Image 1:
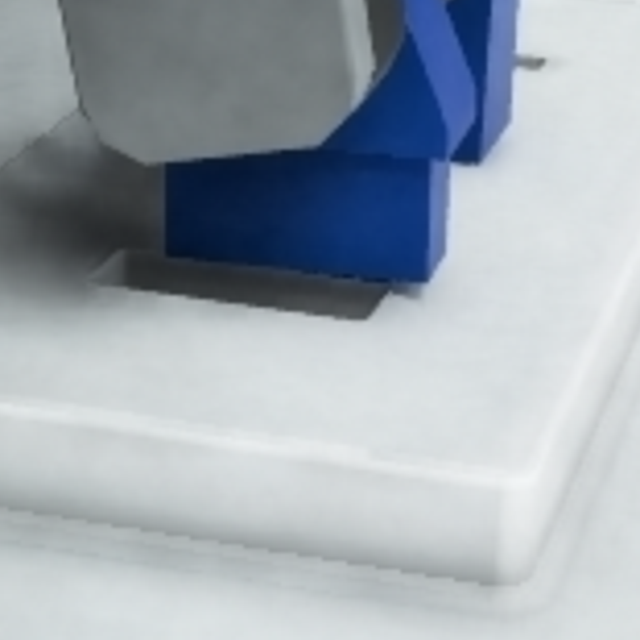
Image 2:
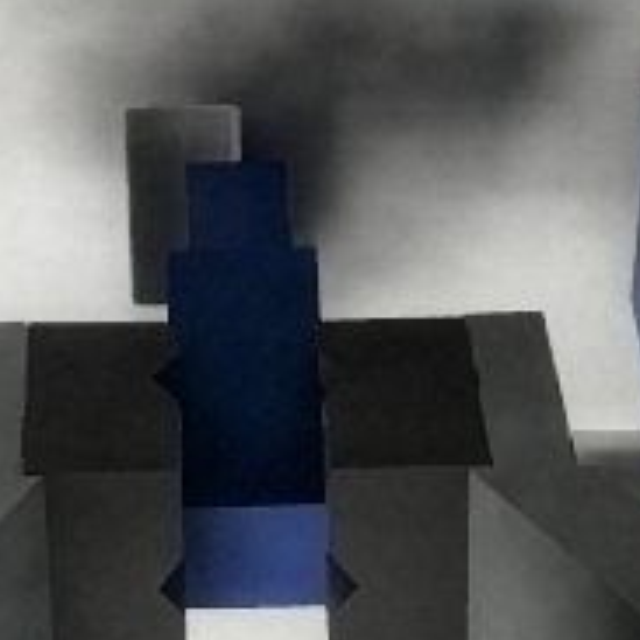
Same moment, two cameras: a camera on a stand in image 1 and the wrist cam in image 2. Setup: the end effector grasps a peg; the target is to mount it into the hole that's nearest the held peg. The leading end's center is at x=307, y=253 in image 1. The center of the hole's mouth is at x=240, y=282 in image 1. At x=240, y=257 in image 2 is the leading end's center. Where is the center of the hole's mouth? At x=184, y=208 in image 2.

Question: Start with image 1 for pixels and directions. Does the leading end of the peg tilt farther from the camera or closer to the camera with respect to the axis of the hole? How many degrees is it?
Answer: 0°

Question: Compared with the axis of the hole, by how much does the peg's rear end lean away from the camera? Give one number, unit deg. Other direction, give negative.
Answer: 0

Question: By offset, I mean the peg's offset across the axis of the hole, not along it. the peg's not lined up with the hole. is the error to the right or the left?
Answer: to the right

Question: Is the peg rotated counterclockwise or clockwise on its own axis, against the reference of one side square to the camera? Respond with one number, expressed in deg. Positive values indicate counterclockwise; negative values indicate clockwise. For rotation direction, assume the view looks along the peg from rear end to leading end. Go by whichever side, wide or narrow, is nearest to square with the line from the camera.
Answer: -14

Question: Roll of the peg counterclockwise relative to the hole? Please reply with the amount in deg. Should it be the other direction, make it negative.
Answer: 1

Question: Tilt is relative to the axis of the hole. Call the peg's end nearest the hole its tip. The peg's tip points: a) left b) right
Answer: b

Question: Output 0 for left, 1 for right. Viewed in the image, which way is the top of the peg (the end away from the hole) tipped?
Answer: 0

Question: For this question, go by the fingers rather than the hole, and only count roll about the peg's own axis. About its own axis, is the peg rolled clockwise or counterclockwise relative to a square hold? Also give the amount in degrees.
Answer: 1° counterclockwise

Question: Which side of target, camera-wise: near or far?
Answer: Far.
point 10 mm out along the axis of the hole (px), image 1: x=246, y=141
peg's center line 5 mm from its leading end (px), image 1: x=308, y=185
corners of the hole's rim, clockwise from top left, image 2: x=124, y=109, x=238, y=105, x=241, y=303, x=133, y=306
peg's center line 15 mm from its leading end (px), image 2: x=248, y=429
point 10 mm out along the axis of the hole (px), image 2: x=190, y=321
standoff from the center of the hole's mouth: 1.3 mm
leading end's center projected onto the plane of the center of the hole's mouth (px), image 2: x=239, y=243
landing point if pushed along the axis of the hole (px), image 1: x=306, y=271

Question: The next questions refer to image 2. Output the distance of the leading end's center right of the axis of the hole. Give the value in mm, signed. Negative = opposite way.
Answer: 3.6
